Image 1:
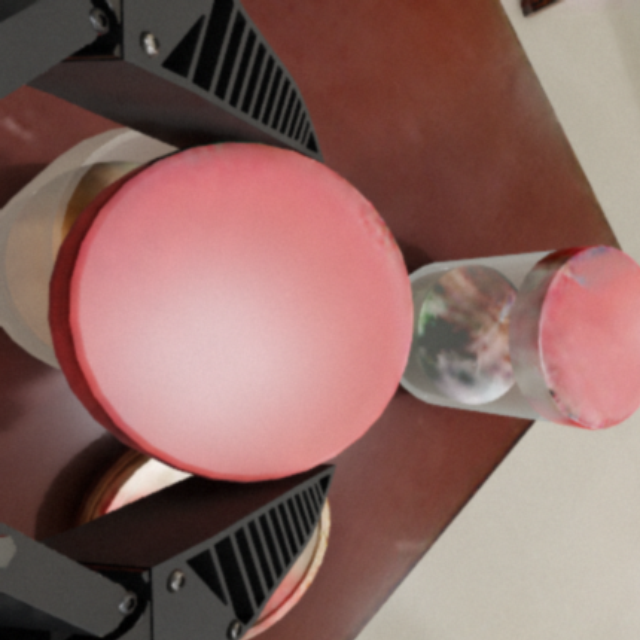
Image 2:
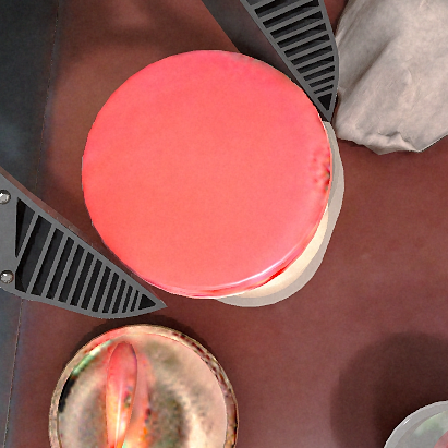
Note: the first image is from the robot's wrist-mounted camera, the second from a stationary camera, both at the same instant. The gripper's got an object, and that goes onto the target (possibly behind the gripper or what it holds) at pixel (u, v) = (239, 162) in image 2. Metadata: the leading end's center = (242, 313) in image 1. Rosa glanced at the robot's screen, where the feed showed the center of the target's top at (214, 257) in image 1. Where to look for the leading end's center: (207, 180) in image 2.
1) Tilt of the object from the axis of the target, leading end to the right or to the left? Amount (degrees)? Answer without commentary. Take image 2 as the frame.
0°

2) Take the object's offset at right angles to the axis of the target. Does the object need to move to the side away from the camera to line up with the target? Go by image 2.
Yes
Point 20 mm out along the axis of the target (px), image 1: (245, 251)
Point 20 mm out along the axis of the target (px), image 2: (236, 142)
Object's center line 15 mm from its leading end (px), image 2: (203, 166)
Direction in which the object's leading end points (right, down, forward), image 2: [0.13, 0.19, 0.97]
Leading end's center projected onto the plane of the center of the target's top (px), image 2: (211, 194)
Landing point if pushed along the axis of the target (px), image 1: (218, 314)
